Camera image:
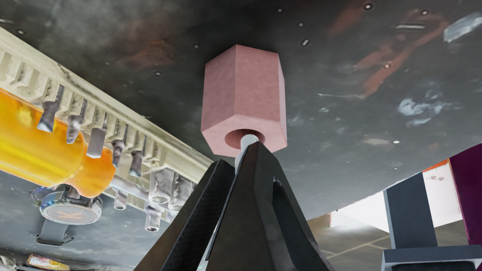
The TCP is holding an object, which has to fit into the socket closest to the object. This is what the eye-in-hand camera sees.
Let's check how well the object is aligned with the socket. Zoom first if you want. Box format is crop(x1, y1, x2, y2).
crop(200, 70, 320, 190)
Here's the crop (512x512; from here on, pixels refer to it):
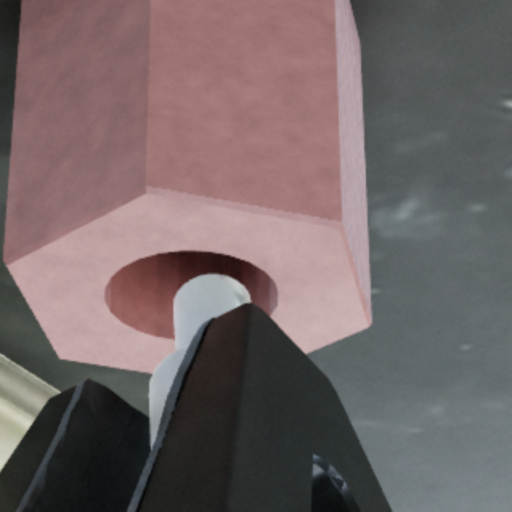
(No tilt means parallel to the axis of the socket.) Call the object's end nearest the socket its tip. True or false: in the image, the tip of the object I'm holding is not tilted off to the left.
False
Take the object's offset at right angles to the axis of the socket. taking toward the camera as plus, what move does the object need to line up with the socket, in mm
-12.7 mm
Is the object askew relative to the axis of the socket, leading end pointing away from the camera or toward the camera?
away
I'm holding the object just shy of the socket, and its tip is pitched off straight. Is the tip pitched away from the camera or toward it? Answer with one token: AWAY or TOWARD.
AWAY
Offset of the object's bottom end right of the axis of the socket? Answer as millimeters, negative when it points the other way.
1.9
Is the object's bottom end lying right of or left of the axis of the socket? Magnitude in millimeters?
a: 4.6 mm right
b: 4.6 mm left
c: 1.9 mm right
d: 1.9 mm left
c
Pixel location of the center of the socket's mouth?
(191, 297)
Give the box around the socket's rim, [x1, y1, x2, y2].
[104, 250, 279, 340]
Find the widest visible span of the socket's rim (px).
175 px
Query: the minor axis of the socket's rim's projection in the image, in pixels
90 px
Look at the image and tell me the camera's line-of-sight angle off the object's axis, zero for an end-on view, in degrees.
42 degrees
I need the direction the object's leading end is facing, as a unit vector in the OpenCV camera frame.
[-0.03, -0.66, 0.75]
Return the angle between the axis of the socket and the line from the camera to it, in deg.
59 degrees
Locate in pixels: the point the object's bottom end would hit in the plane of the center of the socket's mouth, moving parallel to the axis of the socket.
(212, 226)
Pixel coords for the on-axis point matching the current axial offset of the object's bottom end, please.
(190, 368)
